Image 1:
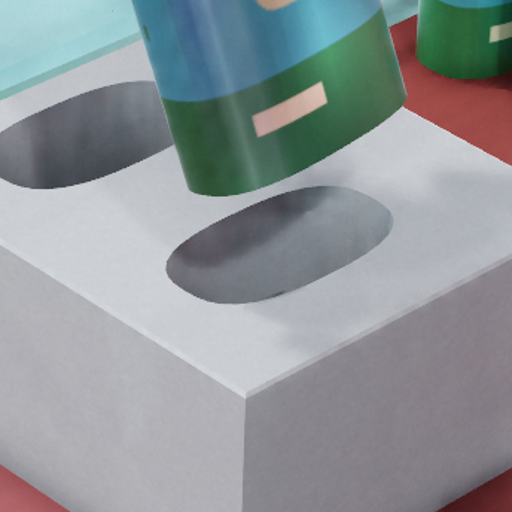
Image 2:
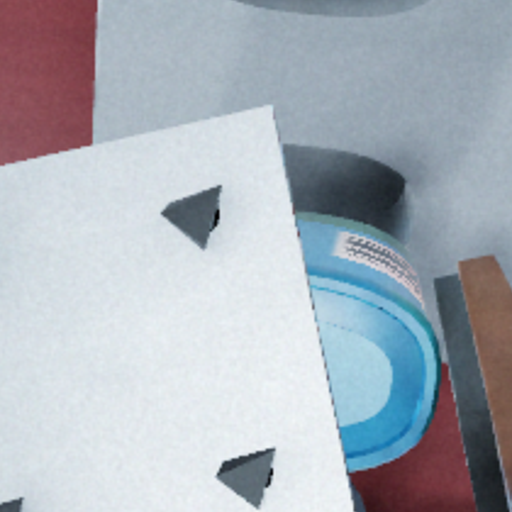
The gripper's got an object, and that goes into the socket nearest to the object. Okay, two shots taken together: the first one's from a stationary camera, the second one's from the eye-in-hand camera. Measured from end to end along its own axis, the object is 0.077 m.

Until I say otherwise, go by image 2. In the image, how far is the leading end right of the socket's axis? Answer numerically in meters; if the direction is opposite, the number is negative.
-0.0002
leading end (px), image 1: (298, 140)
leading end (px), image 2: (288, 280)

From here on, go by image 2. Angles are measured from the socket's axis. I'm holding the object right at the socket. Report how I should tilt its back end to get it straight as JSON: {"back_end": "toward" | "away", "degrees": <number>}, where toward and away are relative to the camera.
{"back_end": "away", "degrees": 20}
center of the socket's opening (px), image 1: (280, 243)
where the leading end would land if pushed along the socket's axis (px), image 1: (293, 250)
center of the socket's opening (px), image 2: (290, 209)

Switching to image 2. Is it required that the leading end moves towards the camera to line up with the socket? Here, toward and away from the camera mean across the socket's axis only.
yes
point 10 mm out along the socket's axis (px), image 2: (290, 236)
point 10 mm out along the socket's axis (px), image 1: (283, 188)
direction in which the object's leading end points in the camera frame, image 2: [0.06, -0.21, 0.98]

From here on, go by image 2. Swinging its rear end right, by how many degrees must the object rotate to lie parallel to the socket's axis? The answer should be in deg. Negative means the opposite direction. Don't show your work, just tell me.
3
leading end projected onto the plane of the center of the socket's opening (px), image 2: (288, 225)
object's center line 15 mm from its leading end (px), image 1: (271, 48)
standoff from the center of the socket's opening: 0.0197 m

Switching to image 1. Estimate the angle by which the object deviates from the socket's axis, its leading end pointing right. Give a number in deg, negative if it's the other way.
17

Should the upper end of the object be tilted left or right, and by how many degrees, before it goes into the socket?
Right, 17 degrees
